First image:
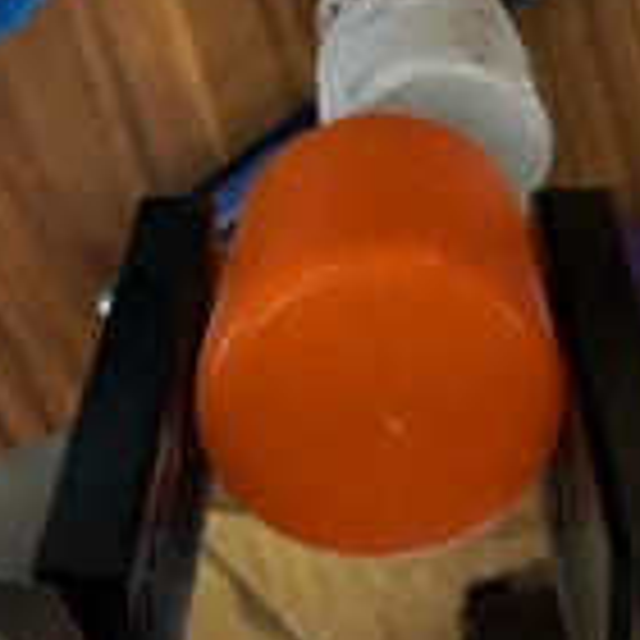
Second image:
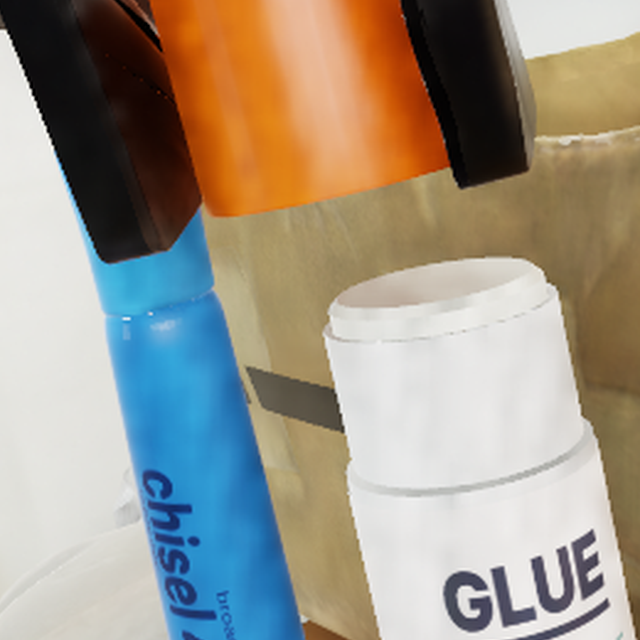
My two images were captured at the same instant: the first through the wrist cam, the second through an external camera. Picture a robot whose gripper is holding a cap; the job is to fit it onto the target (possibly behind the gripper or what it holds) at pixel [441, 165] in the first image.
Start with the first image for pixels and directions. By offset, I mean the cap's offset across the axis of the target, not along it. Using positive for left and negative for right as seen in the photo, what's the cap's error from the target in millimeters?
+7 mm

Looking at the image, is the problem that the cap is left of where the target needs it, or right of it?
It's left of it.

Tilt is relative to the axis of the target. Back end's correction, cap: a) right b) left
a

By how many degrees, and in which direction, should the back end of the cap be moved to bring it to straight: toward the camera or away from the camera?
2°, away from the camera

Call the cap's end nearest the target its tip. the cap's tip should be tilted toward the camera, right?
yes

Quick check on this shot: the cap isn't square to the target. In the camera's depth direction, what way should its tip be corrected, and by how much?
Toward the camera, 2°

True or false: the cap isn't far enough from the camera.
False
